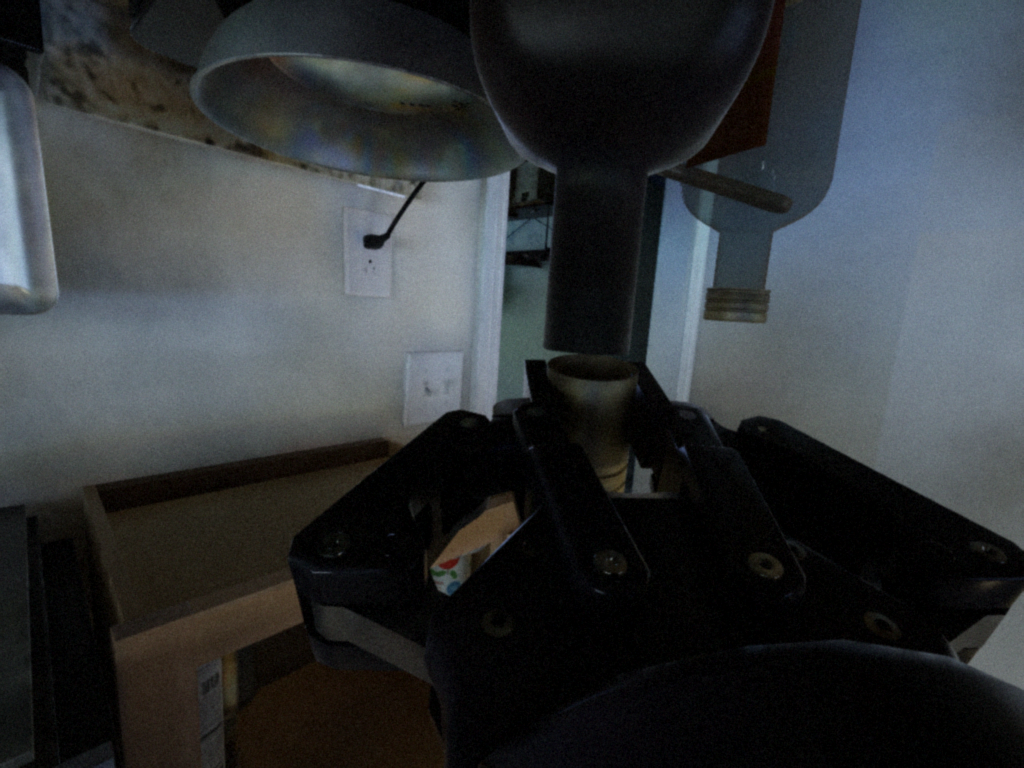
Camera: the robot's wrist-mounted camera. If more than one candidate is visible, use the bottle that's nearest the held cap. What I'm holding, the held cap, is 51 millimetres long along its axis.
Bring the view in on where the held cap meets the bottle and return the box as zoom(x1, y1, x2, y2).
zoom(520, 300, 720, 500)
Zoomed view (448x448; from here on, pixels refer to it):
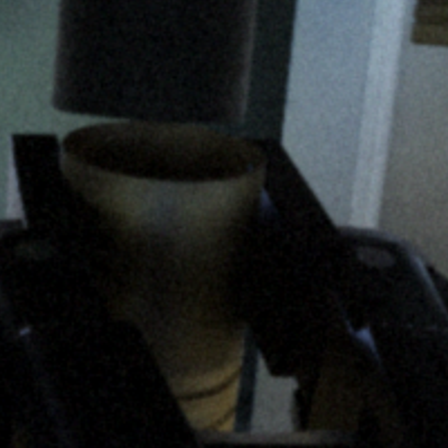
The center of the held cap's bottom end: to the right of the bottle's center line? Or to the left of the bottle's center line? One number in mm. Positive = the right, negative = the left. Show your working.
Leading end at (162, 148), bottle at (146, 113)
Gap along the axis ≈ 4.7 mm
Pushed straight on, it lands at (165, 116)
Its miss has a component of 18.8 px to the right
Scale that way ≈ 6.79 px/mm
Offset = 18.8 / 6.79 = 2.8 mm
So: 2.8
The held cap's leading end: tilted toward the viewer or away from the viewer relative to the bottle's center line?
Toward
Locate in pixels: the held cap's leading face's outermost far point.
(164, 121)
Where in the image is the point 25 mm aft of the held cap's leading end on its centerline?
(146, 300)
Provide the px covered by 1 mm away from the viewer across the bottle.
0.5
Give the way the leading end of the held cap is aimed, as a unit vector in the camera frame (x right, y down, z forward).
[0.04, -0.94, -0.33]
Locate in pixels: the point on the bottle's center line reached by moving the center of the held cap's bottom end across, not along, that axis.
(143, 144)
